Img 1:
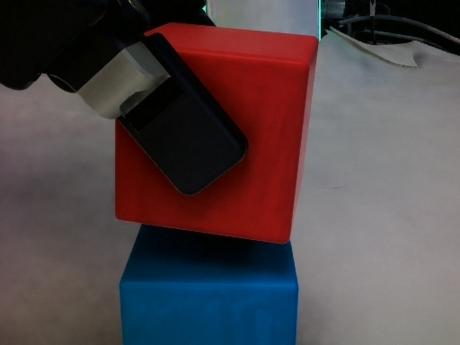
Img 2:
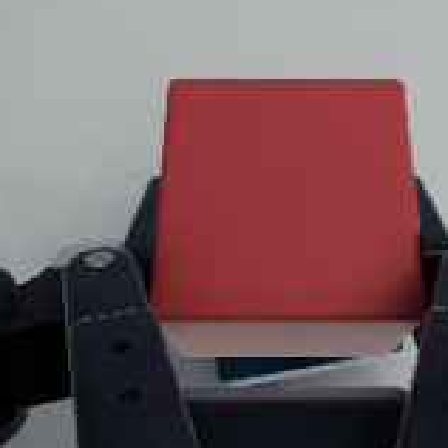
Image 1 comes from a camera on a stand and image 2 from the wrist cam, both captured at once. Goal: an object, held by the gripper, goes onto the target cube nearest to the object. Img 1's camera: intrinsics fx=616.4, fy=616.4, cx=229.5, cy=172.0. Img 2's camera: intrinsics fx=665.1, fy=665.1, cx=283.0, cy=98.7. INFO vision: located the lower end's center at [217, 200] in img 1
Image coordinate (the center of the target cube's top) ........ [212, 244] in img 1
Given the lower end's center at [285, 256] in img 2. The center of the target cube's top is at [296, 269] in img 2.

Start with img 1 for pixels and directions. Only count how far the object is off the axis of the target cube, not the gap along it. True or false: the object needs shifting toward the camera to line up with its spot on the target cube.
True
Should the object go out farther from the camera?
No
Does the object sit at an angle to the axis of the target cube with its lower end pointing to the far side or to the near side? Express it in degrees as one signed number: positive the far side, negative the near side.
1.5
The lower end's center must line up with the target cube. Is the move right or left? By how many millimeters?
Left, 1.5 mm
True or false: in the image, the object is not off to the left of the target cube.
True
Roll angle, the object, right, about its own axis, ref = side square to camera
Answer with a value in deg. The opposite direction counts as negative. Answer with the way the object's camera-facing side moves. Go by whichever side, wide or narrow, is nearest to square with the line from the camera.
-10.0
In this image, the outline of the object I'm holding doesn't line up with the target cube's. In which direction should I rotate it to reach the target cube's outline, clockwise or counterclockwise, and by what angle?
Counterclockwise, 9.2°.
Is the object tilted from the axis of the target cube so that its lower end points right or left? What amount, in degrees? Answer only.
Left, 3.6°
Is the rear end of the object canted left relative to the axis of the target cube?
No
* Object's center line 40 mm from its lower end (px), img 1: [225, 72]
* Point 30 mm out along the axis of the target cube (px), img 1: [211, 152]
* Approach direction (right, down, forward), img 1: [-0.01, 0.95, 0.32]
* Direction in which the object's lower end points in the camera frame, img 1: [-0.07, 0.94, 0.35]
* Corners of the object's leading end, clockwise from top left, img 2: [194, 167], [375, 168], [389, 357], [181, 357]
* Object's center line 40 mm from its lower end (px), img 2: [286, 203]
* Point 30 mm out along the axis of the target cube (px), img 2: [297, 246]
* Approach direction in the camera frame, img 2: [0.01, 0.42, 0.91]
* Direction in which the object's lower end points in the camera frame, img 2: [-0.01, 0.48, 0.88]
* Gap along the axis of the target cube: 13.8 mm
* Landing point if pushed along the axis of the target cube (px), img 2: [285, 266]
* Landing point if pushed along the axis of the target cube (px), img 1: [217, 240]
